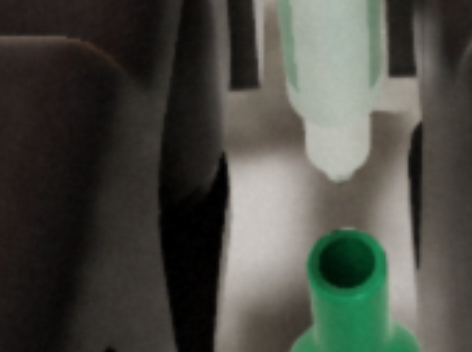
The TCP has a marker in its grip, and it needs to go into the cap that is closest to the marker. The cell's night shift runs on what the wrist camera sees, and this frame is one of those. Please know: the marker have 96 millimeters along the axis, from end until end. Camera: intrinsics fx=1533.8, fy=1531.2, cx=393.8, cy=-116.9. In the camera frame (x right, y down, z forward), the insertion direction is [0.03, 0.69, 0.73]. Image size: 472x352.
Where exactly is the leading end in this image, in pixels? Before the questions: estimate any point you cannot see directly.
[340, 181]

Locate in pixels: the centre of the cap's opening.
[346, 262]

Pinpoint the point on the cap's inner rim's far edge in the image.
[344, 237]

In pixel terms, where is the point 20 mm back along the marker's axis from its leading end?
[335, 93]

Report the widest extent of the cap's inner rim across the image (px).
58

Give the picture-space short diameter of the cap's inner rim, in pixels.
51

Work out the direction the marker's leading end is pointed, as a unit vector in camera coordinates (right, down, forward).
[0.00, 0.61, 0.79]

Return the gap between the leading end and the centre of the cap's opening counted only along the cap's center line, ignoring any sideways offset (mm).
21.4

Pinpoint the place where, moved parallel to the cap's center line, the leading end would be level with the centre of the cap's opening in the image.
[348, 275]

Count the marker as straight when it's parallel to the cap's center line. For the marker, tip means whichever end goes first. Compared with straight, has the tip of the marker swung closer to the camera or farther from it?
farther

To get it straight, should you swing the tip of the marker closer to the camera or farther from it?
closer

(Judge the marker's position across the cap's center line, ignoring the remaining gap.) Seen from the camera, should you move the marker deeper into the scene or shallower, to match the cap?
Deeper

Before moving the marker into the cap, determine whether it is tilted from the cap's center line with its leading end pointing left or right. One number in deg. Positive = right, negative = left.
-1
